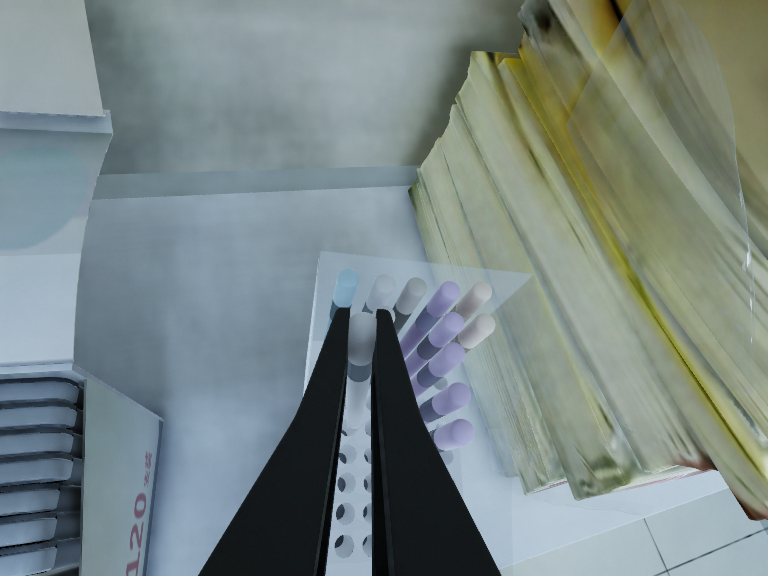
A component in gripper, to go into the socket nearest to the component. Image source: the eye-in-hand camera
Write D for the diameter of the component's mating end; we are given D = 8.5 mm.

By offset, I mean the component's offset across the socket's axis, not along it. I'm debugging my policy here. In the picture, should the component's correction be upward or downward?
Downward

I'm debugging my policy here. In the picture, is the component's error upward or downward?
Upward

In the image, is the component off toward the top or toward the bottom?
Top

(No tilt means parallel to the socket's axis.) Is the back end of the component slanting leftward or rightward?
It slants leftward.

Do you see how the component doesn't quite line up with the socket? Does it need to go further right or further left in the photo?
It needs to go further left.

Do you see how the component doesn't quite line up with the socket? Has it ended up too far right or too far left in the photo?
It's ended up too far right.

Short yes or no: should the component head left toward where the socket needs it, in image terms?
Yes
